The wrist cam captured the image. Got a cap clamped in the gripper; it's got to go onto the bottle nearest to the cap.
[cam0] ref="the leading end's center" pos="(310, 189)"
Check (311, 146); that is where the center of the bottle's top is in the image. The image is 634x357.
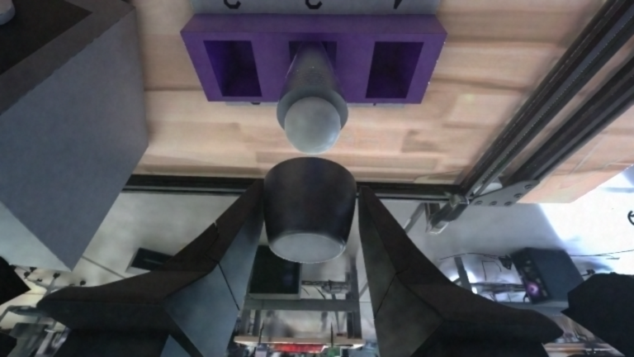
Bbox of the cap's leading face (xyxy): [263, 156, 356, 213]
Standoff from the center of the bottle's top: 29.1 mm
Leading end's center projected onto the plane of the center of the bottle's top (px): (312, 146)
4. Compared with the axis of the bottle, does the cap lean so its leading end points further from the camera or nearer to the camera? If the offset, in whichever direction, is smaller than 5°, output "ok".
ok
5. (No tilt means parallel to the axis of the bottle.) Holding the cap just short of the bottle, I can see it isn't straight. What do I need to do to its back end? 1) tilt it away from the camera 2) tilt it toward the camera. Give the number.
1
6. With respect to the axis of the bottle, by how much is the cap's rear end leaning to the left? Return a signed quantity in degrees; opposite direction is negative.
1
